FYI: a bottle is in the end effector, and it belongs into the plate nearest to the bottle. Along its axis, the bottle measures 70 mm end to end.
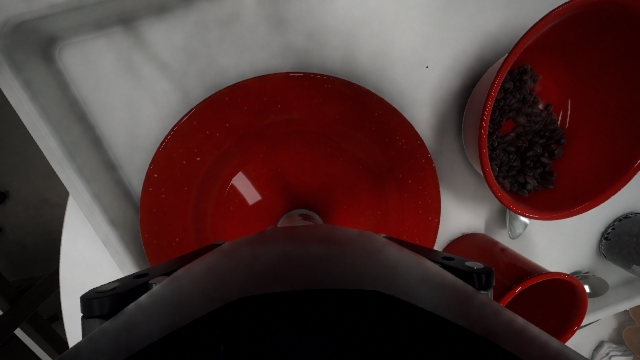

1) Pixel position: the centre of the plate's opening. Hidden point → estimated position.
(302, 227)
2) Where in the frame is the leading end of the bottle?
(300, 233)
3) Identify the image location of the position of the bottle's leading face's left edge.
(275, 237)
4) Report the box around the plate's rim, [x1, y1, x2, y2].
[193, 122, 399, 310]
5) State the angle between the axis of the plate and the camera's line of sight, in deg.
27°
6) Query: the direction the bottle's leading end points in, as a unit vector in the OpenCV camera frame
[-0.10, 0.00, 1.00]
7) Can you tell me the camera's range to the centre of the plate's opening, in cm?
21.4 cm
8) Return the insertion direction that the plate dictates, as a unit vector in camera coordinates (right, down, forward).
[-0.13, -0.26, 0.96]
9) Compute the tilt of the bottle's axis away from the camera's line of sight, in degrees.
14°
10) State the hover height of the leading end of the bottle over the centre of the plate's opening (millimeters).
5.9 mm
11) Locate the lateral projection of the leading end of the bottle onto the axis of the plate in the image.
(303, 230)
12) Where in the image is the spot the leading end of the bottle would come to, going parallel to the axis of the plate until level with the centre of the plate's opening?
(300, 230)
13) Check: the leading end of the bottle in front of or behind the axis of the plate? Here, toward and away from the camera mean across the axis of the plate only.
behind
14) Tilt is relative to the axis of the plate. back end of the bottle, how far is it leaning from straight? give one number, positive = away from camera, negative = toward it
-15°
